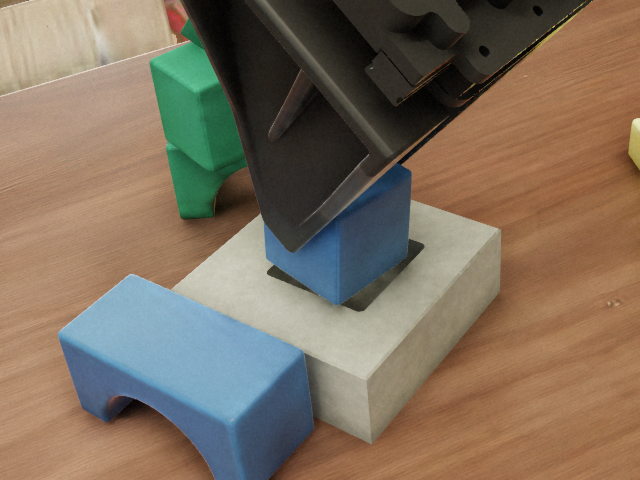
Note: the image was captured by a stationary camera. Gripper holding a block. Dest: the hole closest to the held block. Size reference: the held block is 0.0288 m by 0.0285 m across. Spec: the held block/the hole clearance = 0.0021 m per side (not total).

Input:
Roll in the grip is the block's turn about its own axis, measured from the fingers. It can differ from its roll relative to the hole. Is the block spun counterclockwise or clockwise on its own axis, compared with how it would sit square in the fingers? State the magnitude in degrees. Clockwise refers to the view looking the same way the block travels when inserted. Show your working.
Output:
Across its bottom, its midline runs from (300, 235) to (374, 282)
Square in the fingers, that would run from (296, 238) to (378, 279)
So it's rolled about 6° clockwise
Final answer: Clockwise, 6 degrees
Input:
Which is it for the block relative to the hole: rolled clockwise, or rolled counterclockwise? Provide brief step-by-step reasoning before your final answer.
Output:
Across its bottom, its midline runs from (300, 235) to (374, 282)
Matched to the hole, that would run from (295, 239) to (379, 278)
So it's rolled about 9° clockwise
Final answer: Clockwise
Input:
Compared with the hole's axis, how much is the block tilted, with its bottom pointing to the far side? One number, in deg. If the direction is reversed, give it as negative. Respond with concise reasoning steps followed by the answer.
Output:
If it were straight, the block would be seen about 51° from end-on
It's seen about 49° from end-on
Its top leans 51 - 49 = 2° to the near side, so its bottom points to the far side
Final answer: +2
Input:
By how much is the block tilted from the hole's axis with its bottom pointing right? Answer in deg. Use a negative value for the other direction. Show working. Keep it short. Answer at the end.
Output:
Bottom at (336, 258)
10 mm back along its center line: (336, 230)
If it were straight, that would be at (333, 229)
The difference has a component of 2.9 px right
At about 3.7 px/mm, that's 2.9 / 3.7 = 0.8 mm
Its top leans asin(0.8 / 10) = 5° that way, so its bottom points left
Final answer: -5
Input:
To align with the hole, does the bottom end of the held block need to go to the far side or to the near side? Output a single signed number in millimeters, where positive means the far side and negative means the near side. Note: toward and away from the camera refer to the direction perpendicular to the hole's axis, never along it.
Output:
+2.9
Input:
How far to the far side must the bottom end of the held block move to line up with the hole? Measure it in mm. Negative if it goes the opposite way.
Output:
+2.9
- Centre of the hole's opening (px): (346, 259)
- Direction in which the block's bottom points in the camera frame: [0.01, 0.77, 0.64]
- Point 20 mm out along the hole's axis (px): (340, 201)
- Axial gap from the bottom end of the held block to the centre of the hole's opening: 3.0 mm
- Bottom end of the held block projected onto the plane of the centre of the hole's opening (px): (337, 266)
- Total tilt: 5 degrees
